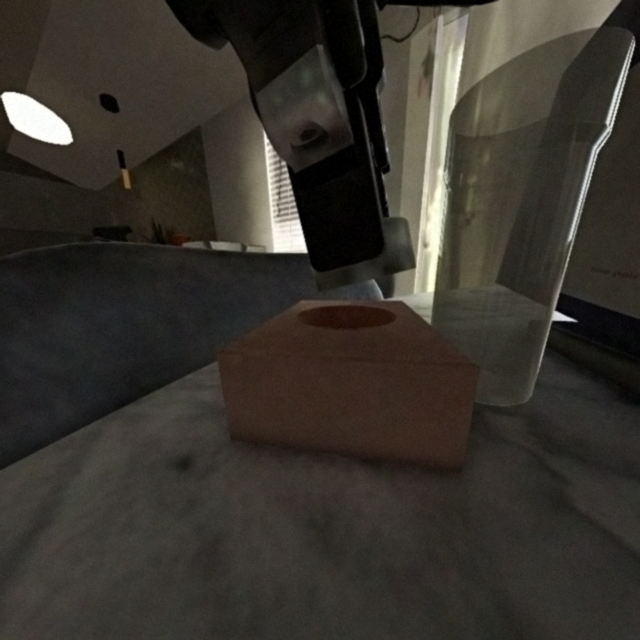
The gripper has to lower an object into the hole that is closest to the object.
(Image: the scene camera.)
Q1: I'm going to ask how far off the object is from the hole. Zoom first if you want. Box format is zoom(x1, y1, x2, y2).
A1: zoom(240, 180, 520, 460)
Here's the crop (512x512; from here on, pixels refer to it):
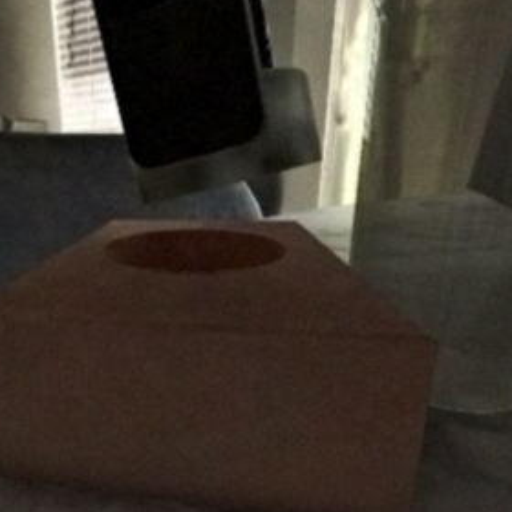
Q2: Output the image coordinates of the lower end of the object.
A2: (227, 184)
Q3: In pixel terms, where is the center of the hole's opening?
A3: (192, 245)
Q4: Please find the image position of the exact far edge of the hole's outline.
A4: (195, 229)
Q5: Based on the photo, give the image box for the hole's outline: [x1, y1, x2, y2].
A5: [103, 229, 286, 272]
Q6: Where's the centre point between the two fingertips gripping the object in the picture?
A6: (228, 159)
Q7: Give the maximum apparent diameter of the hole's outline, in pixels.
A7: 183 px
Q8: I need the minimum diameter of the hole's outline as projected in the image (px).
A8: 43 px
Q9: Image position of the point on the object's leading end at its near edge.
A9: (230, 184)
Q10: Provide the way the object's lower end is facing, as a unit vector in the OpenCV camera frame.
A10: [0.24, 0.96, 0.14]
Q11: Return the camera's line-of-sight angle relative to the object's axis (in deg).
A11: 89 degrees
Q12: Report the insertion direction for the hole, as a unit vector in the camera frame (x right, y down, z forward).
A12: [0.03, 0.97, 0.25]
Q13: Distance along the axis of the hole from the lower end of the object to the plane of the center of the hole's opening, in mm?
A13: 12.3 mm
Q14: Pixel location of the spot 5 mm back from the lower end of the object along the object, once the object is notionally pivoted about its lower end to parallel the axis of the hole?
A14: (227, 159)
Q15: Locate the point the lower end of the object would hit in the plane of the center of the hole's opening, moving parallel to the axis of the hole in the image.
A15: (225, 242)
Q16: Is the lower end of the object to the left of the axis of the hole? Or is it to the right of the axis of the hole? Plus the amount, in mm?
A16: right, 7.0 mm
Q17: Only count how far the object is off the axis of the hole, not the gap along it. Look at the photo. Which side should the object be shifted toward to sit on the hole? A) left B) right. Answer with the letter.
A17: A
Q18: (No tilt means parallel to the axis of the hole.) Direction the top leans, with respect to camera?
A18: Away from the camera.
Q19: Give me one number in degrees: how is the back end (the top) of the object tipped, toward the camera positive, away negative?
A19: -4°
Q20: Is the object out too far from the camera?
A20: Yes
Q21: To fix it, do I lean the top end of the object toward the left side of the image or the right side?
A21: Right side
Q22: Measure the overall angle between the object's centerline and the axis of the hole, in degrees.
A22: 14 degrees
